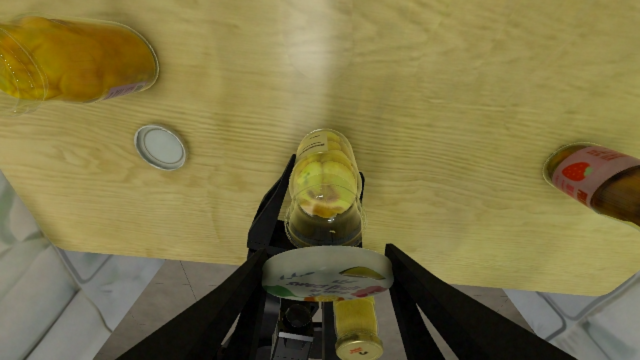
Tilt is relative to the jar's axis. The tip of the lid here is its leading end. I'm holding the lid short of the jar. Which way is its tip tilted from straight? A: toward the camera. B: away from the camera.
A

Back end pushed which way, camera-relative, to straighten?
Toward the camera.

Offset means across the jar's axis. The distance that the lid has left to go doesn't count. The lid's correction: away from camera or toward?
Away from the camera.
